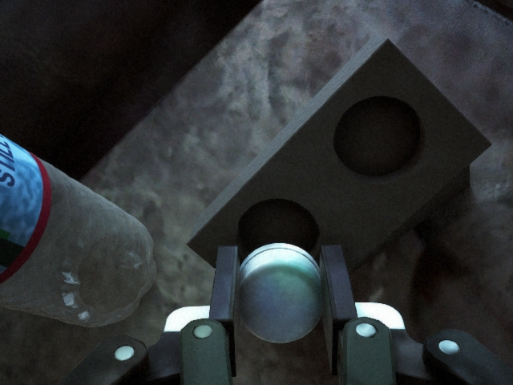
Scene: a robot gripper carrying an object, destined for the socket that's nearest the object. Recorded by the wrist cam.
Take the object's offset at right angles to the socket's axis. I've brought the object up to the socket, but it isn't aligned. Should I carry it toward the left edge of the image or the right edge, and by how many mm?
The left edge, 1.9 mm
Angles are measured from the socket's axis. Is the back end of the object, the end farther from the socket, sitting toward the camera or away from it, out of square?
Toward the camera
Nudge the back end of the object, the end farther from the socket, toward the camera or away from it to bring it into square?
Away from it
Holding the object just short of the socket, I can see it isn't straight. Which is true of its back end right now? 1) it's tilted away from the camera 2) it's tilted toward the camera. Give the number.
2
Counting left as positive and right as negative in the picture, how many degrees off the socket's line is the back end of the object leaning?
-4°
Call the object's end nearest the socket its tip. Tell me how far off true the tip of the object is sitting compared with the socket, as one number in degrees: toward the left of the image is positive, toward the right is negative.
4°
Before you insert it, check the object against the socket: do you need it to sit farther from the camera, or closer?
Closer
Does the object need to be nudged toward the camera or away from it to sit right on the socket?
Toward it
